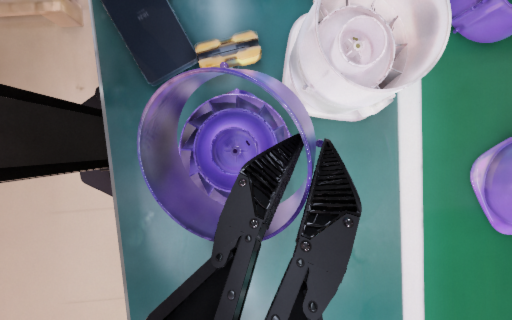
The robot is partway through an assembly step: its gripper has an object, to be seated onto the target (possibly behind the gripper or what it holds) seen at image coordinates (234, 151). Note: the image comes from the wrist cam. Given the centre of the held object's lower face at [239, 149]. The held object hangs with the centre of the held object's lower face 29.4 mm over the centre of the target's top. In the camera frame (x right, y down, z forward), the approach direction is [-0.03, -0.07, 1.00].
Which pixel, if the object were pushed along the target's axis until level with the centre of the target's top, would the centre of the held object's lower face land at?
[241, 148]
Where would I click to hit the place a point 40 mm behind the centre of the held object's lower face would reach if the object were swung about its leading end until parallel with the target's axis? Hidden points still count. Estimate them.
[236, 149]
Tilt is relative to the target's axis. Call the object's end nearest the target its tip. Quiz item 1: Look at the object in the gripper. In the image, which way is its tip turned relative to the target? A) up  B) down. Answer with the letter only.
A
